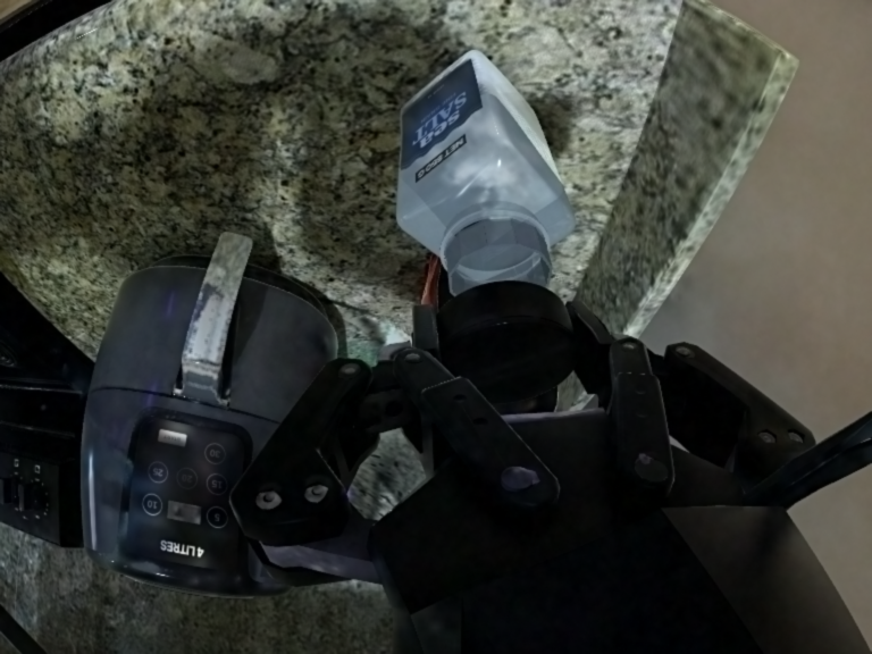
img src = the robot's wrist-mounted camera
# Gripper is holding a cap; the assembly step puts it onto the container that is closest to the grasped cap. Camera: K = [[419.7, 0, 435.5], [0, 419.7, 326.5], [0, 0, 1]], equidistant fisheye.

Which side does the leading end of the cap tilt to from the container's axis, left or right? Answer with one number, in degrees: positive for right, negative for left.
-1

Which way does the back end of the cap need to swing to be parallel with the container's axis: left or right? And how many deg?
1° left

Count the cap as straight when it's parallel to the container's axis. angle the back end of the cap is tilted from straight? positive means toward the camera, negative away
+6°

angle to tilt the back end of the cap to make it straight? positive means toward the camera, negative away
-6°

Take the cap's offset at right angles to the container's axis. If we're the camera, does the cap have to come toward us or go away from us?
away from us
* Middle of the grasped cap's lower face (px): (500, 329)
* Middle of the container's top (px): (500, 280)
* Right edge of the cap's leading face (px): (569, 317)
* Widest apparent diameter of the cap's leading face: 138 px
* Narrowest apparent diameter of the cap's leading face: 86 px
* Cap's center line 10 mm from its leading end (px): (504, 349)

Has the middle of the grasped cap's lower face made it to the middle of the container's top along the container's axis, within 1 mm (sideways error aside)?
No
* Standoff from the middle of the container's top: 34.1 mm
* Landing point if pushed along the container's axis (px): (491, 263)
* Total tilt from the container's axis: 6°
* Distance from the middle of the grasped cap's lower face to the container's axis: 13.1 mm
